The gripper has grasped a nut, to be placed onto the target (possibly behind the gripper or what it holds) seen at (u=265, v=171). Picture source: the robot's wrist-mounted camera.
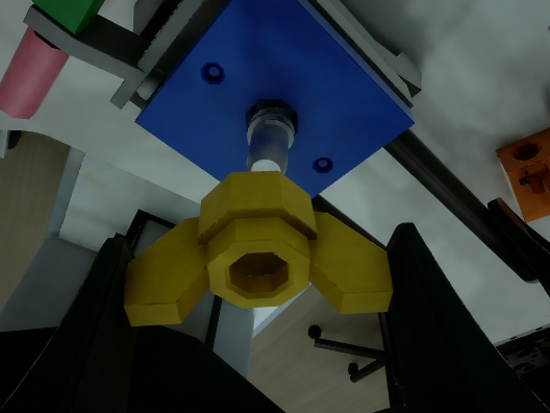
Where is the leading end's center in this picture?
(256, 213)

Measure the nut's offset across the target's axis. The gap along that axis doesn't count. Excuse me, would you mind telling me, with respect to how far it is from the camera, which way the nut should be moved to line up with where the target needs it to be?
Farther from the camera

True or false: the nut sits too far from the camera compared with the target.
False

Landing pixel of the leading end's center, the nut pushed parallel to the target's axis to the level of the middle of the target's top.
(264, 157)

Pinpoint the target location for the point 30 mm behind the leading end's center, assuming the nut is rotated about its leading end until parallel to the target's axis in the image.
(246, 288)

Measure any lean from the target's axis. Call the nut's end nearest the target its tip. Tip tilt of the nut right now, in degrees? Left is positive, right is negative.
+7°

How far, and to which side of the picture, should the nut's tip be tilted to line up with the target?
7° to the right

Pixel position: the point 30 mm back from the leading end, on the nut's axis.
(260, 285)

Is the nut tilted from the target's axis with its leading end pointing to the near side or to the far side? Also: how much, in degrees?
far side, 4°
